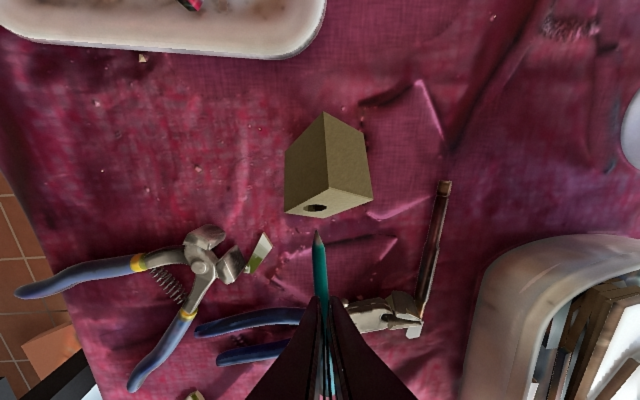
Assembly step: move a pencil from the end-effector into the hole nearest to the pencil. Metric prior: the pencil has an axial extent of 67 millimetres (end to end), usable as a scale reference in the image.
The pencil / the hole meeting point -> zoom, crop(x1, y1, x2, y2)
crop(270, 190, 370, 290)
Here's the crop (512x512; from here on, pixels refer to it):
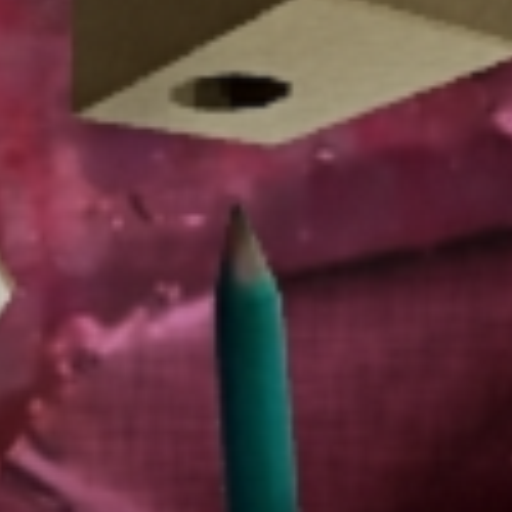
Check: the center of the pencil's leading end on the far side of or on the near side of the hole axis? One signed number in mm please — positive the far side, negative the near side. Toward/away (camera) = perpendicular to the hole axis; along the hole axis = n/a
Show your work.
Leading end at (236, 205), hole at (229, 93)
Gap along the axis ≈ 9.6 mm
Pushed straight in, it lands at (232, 114)
Its miss has a component of 21.5 px to the far side
Scale that way ≈ 2.85 px/mm
Offset = 21.5 / 2.85 = 7.5 mm
=> +7.5
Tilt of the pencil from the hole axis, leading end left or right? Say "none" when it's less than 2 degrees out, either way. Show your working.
Leading end at (236, 205)
20 mm back along its center line: (251, 414)
If it were straight, that would be at (246, 415)
The difference has a component of 5.0 px right
At about 10.51 px/mm, that's 5.0 / 10.51 = 0.5 mm
Its back end leans asin(0.5 / 20) = 1° that way, so its leading end points left
=> none
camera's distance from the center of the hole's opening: 9.5 cm
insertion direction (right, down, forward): [-0.05, -0.94, 0.34]
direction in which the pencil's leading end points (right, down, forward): [-0.07, -0.95, 0.29]
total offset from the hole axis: 7.5 mm
